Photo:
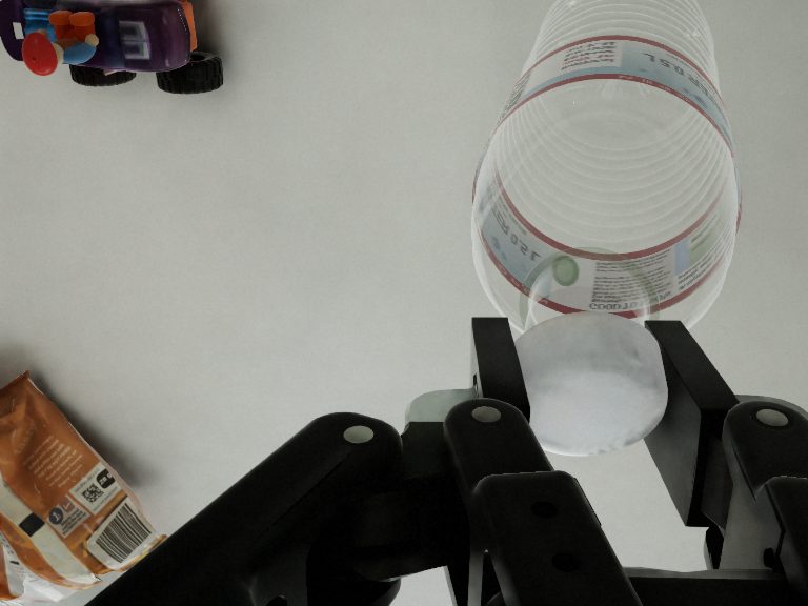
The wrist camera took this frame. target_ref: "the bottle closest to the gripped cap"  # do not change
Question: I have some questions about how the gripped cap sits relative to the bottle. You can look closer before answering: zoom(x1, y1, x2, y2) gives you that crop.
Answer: zoom(480, 220, 730, 470)
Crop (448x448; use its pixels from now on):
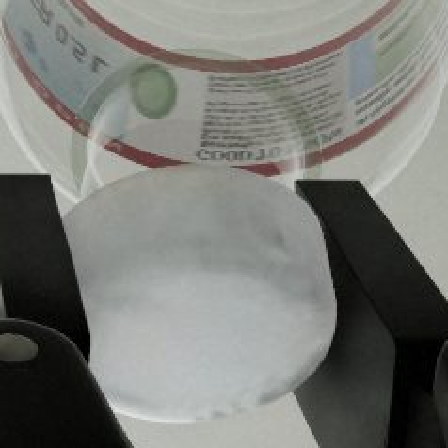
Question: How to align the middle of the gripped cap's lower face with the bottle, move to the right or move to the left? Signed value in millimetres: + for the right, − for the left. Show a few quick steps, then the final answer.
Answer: Leading end at (180, 257), bottle at (183, 210)
Gap along the axis ≈ 8.2 mm
Pushed straight on, it lands at (188, 214)
Its miss has a component of 5.2 px to the right
Scale that way ≈ 9.57 px/mm
Offset = 5.2 / 9.57 = 0.5 mm
Answer: -0.5
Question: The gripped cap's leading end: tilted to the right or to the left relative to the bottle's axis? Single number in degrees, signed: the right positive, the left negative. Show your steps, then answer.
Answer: Leading end at (180, 257)
10 mm back along its center line: (192, 334)
If it were straight, that would be at (170, 315)
The difference has a component of 25.3 px to the right
At about 10.49 px/mm, that's 25.3 / 10.49 = 2.4 mm
Its back end leans asin(2.4 / 10) = 14° that way, so its leading end points to the left
Answer: -14
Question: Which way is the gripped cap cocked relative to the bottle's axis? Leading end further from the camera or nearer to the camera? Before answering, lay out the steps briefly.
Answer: Leading end at (180, 257)
10 mm back along its center line: (192, 334)
If it were straight, that would be at (170, 315)
The difference has a component of 18.4 px further from the camera
At about 8.17 px/mm, that's 18.4 / 8.17 = 2.3 mm
Its back end leans asin(2.3 / 10) = 13° that way, so its leading end points nearer to the camera
Answer: Nearer
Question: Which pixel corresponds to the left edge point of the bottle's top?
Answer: (78, 191)
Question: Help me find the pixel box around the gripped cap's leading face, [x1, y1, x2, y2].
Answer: [42, 161, 322, 341]
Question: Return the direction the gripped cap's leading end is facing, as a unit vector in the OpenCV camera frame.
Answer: [0.03, -0.71, 0.70]
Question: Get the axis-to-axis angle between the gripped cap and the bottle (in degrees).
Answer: 19°
